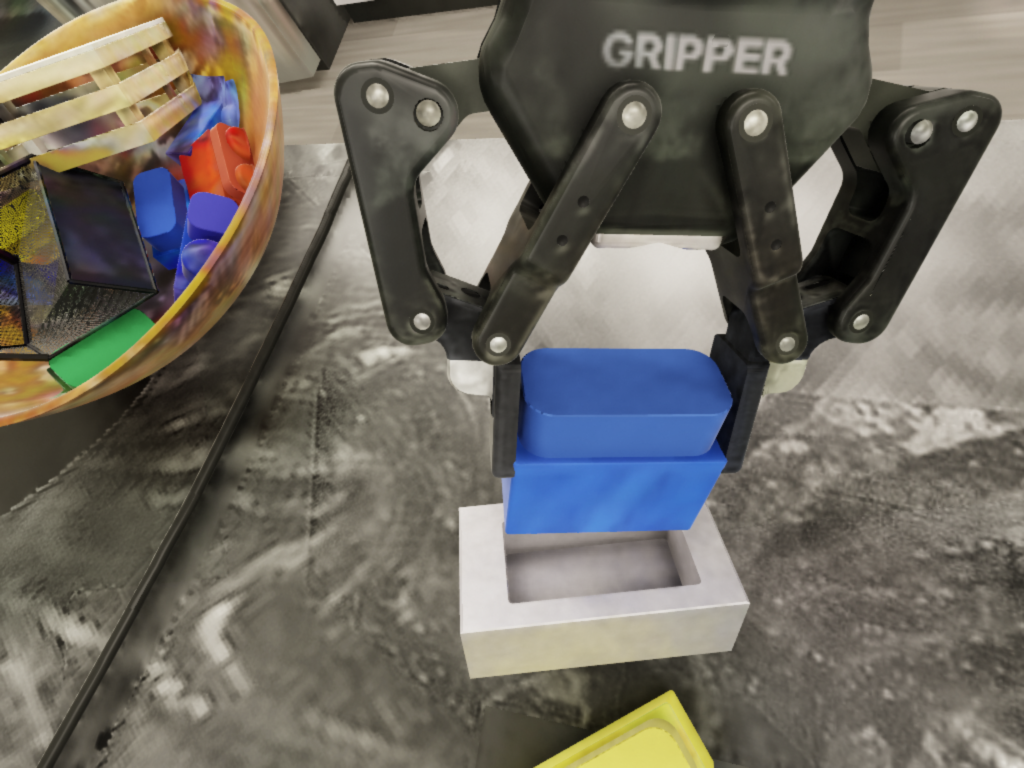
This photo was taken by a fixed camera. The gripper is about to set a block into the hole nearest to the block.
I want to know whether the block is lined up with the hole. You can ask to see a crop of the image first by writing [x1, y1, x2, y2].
[450, 350, 850, 750]
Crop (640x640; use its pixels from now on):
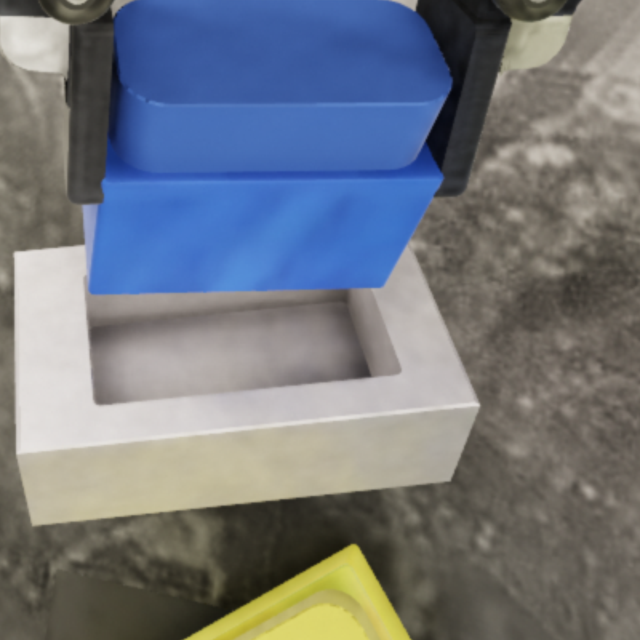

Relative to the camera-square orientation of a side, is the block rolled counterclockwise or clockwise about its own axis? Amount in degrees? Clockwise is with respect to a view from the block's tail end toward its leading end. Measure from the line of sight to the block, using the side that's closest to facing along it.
Counterclockwise, 23 degrees

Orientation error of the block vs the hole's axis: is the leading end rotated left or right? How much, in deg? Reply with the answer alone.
Left, 8 degrees

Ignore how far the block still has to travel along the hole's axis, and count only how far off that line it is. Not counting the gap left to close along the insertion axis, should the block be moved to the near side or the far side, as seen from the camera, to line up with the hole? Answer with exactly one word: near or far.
near

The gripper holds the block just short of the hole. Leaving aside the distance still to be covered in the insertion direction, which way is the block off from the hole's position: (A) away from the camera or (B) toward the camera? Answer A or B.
A

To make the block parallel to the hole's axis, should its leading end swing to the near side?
Yes

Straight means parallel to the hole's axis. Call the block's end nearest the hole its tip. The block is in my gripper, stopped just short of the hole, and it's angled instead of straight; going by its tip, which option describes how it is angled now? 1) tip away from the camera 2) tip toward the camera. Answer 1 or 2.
1
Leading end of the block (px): (227, 228)
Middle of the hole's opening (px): (233, 321)
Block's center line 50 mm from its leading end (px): (273, 69)
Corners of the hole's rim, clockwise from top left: (82, 274), (356, 247), (403, 374), (93, 406)
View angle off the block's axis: 36 degrees
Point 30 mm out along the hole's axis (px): (239, 233)
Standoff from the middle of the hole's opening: 18.7 mm
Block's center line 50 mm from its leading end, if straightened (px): (236, 51)
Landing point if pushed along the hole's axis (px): (224, 280)
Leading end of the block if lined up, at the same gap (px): (237, 269)
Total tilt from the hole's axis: 9 degrees
